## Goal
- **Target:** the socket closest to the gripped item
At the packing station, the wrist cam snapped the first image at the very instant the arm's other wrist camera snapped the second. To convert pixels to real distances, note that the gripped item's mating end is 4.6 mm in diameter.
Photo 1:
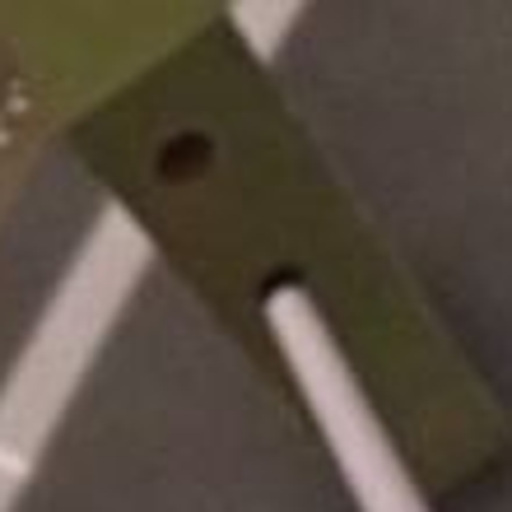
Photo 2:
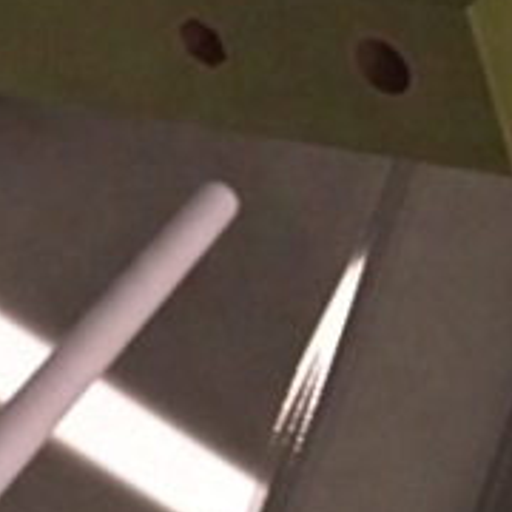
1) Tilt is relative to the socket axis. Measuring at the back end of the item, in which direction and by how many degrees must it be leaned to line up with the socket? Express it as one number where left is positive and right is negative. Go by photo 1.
-3°
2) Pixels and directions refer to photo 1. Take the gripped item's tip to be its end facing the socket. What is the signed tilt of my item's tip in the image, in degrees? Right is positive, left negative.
3°
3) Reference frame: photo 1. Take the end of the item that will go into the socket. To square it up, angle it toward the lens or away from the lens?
Toward the lens
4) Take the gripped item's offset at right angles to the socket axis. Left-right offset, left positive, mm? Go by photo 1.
-0.6 mm
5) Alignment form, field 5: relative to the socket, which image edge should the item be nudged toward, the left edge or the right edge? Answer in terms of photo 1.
Left edge
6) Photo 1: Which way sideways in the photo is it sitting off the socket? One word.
right
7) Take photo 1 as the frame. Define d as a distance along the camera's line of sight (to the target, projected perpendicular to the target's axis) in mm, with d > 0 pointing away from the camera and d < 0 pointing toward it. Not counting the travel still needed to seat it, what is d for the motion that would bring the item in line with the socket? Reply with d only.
-3.5
